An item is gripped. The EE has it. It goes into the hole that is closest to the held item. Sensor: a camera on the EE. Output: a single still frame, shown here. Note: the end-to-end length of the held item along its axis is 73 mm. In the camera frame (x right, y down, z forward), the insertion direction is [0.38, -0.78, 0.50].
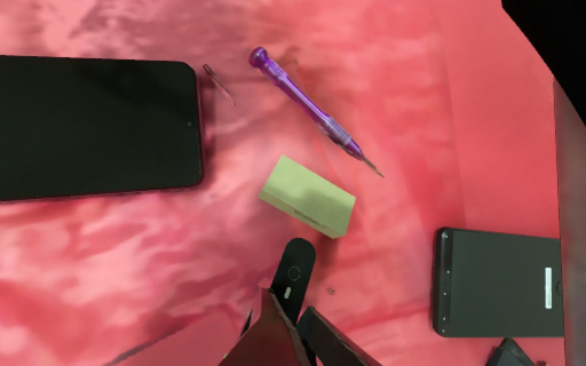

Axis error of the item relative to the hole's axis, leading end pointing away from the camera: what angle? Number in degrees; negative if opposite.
-2

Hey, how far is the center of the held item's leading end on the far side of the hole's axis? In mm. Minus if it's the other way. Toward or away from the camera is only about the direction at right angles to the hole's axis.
5.1

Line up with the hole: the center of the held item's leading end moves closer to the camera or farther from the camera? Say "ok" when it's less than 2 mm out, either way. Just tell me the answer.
Closer

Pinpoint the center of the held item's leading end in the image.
(305, 239)

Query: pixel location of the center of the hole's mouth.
(309, 219)

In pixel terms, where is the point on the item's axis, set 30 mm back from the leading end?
(284, 300)

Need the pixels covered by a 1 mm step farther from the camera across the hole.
0.7

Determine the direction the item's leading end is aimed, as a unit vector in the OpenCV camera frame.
[0.34, -0.81, 0.48]

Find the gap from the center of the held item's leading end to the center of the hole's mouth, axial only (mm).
9.5 mm

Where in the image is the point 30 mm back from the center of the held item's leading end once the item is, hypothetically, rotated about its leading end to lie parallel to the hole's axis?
(282, 299)

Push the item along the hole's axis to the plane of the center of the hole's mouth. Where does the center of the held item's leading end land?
(311, 223)

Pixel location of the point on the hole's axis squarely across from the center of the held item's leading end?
(303, 235)
